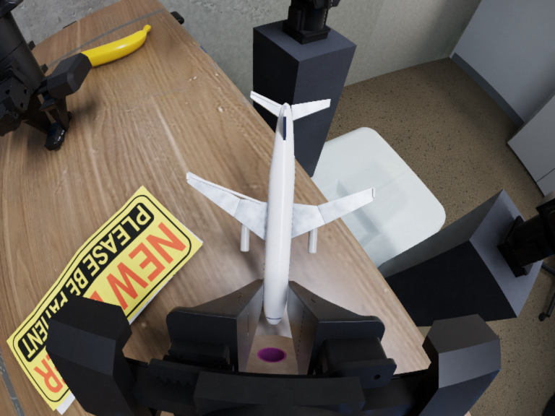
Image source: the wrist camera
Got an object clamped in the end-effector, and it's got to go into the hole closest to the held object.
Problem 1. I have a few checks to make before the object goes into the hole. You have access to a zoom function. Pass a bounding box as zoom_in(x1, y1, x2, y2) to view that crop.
zoom_in(190, 250, 320, 380)
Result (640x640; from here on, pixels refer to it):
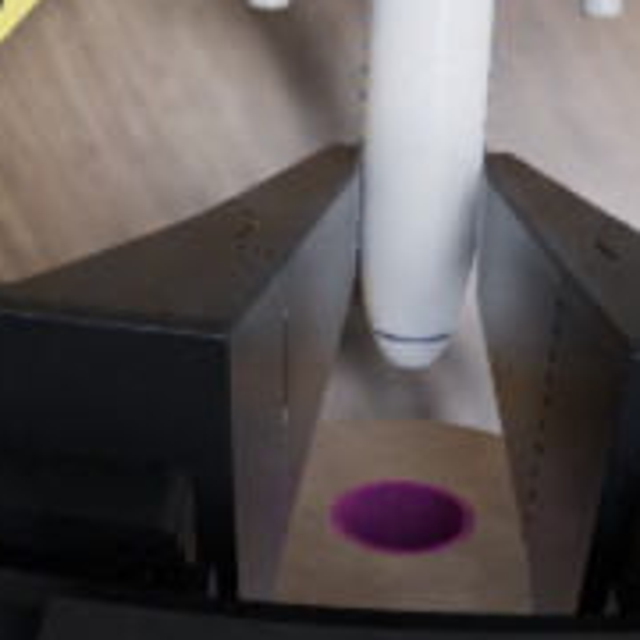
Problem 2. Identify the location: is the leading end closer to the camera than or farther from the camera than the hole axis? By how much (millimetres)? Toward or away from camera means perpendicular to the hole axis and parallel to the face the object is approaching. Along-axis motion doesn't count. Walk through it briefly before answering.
Leading end at (408, 368), hole at (402, 516)
Gap along the axis ≈ 25.8 mm
Pushed straight in, it lands at (399, 526)
Its miss has a component of 10.6 px closer to the camera
Scale that way ≈ 3.78 px/mm
Offset = 10.6 / 3.78 = 2.8 mm
So: 2.8 mm closer
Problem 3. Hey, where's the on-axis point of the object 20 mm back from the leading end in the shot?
(415, 227)
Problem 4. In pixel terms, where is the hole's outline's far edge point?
(404, 484)
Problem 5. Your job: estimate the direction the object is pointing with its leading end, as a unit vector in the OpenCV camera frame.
[-0.05, 1.00, -0.03]
